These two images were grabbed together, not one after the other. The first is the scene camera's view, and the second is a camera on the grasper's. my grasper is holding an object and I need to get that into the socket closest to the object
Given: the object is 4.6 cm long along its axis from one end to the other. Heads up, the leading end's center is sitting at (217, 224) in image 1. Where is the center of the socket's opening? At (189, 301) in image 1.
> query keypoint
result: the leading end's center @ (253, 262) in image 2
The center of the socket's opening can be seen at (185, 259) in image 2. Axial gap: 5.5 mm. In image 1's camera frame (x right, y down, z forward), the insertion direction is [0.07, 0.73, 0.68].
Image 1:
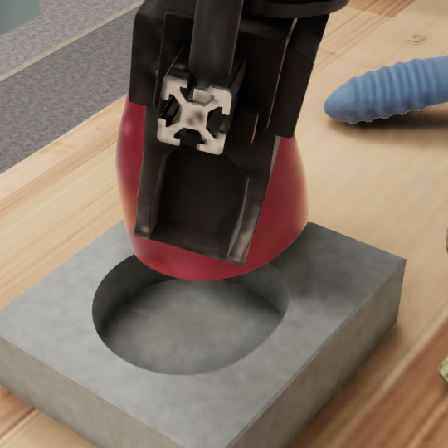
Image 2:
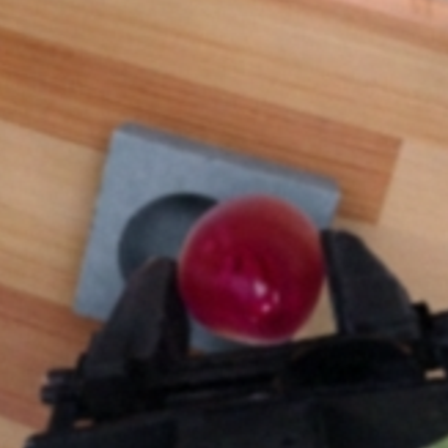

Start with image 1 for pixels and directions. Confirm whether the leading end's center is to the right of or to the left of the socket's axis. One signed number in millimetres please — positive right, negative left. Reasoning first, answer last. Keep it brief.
Leading end at (217, 224), socket at (189, 301)
Gap along the axis ≈ 5.5 mm
Pushed straight in, it lands at (218, 243)
Its miss has a component of 32.2 px right
Scale that way ≈ 4.46 px/mm
Offset = 32.2 / 4.46 = 7.2 mm
Answer: +7.2

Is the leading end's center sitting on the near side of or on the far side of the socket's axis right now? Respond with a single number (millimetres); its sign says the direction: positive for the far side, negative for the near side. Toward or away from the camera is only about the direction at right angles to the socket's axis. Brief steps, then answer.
Image 1: leading end at (217, 224), socket at (189, 301)
Image 2: leading end at (253, 262), socket at (185, 259)
Let g be the gap along the axis, d the offset away from image 1's camera, and s the offset to the right in image 1
s ≈ 7.2 mm
In image 1 it looks 17.2 mm out along the axis: 0.75 g + 0.66 d - 0.02 s = 17.2
In image 2 it looks -6.4 mm out along the axis: 0.38 g - 0.66 d + 0.65 s = -6.4
Solving: g = 5.5 mm, d = 20.0 mm
Answer: +20.0

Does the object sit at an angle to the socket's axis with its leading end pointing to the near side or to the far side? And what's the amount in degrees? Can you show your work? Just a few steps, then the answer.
Leading end at (217, 224)
10 mm back along its center line: (212, 186)
If it were straight, that would be at (216, 187)
The difference has a component of 1.3 px to the far side
At about 2.56 px/mm, that's 1.3 / 2.56 = 0.5 mm
Its rear end leans asin(0.5 / 10) = 3° that way, so its leading end points to the near side
Answer: Near side, 3°

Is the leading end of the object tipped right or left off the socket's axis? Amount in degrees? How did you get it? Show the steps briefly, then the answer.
Leading end at (217, 224)
10 mm back along its center line: (212, 186)
If it were straight, that would be at (216, 187)
The difference has a component of 3.9 px left
At about 4.54 px/mm, that's 3.9 / 4.54 = 0.9 mm
Its rear end leans asin(0.9 / 10) = 5° that way, so its leading end points right
Answer: Right, 5°
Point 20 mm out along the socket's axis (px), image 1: (184, 226)
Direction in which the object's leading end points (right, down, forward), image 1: [0.15, 0.76, 0.63]
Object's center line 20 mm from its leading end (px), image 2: (251, 281)
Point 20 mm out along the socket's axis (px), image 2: (176, 283)
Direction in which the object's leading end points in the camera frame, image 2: [0.03, 0.01, 1.00]
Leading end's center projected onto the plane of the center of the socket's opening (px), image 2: (254, 255)
